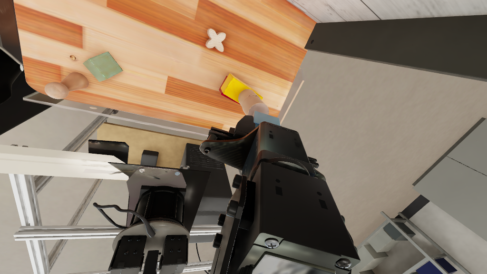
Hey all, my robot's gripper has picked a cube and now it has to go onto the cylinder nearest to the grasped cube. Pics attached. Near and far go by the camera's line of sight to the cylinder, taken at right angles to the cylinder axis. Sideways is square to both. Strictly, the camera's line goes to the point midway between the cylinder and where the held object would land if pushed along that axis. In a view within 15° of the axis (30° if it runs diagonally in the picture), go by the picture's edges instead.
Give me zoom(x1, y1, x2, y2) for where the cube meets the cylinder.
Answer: zoom(210, 60, 310, 160)
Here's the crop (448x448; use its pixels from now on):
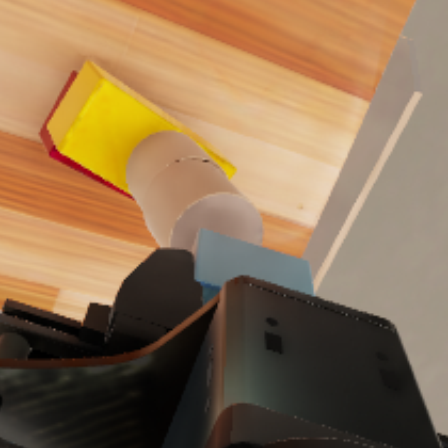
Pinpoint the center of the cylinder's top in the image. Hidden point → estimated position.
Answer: [217, 241]
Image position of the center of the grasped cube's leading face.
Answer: [234, 293]
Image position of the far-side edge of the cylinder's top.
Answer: [242, 274]
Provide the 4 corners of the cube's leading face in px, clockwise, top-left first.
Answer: [199, 225], [310, 260], [266, 356], [164, 324]
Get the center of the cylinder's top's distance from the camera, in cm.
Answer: 22.7 cm
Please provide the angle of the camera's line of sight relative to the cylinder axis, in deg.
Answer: 31°
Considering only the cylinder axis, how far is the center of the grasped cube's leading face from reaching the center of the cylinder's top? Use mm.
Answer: 28.6 mm
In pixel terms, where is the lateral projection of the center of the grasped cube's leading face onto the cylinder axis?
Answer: [253, 285]
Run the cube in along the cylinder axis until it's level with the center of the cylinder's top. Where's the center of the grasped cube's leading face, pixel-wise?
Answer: [200, 248]
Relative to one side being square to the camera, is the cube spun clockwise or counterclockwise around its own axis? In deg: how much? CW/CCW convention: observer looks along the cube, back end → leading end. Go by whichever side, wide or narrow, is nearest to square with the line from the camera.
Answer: clockwise, 19°
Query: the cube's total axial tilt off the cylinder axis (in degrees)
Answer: 21°
